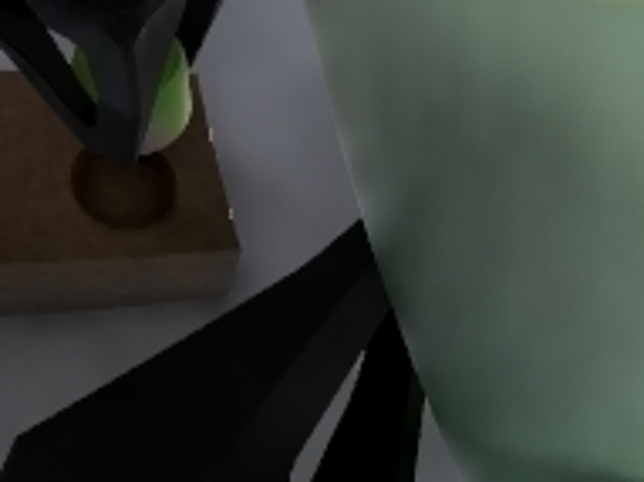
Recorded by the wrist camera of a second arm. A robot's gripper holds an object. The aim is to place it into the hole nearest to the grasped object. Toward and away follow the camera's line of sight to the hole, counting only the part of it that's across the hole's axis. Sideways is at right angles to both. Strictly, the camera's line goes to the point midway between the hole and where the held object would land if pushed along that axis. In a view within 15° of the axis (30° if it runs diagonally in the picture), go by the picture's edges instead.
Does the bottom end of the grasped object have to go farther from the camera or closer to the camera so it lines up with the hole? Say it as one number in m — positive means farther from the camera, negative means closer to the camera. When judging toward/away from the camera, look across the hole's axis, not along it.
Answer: -0.0028

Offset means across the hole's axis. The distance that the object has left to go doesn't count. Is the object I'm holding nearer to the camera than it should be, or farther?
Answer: It's farther than it should be.

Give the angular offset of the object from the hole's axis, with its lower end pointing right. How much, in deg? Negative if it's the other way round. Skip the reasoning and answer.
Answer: 12.9

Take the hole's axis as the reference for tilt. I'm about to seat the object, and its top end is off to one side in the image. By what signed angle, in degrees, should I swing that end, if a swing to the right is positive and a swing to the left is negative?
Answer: 12.9°
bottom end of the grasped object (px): [133, 107]
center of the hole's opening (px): [123, 181]
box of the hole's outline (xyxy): [69, 135, 177, 230]
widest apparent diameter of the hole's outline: 110 px
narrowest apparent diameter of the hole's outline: 93 px
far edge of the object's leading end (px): [140, 63]
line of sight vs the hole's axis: 34.6 degrees
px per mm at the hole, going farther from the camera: 3.0
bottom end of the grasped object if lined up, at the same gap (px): [131, 116]
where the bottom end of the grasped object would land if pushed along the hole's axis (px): [125, 173]
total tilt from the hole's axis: 12.9 degrees
